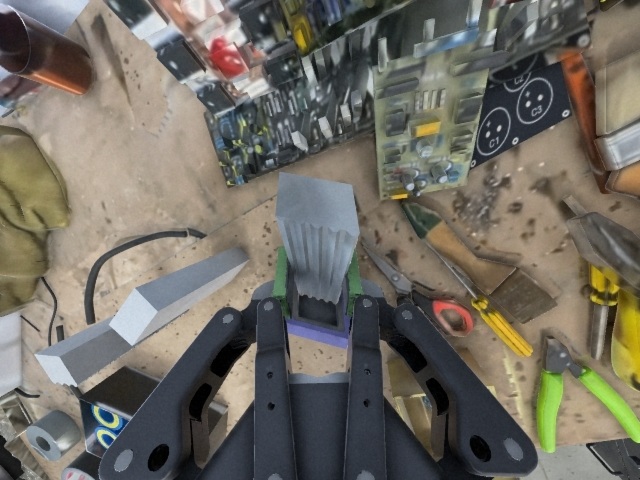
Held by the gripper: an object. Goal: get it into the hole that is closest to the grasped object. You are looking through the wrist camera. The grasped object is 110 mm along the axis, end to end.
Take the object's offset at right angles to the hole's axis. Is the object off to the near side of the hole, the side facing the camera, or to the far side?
far
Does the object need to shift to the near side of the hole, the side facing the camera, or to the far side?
near
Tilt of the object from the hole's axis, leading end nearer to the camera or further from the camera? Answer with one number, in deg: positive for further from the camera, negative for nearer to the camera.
14
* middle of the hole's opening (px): (317, 304)
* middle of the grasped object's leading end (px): (317, 283)
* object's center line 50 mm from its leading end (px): (316, 260)
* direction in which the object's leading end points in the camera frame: [0.00, 0.51, 0.86]
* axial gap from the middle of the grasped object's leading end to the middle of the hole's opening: 8.1 mm
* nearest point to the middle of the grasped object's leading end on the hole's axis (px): (317, 300)
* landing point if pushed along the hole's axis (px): (317, 288)
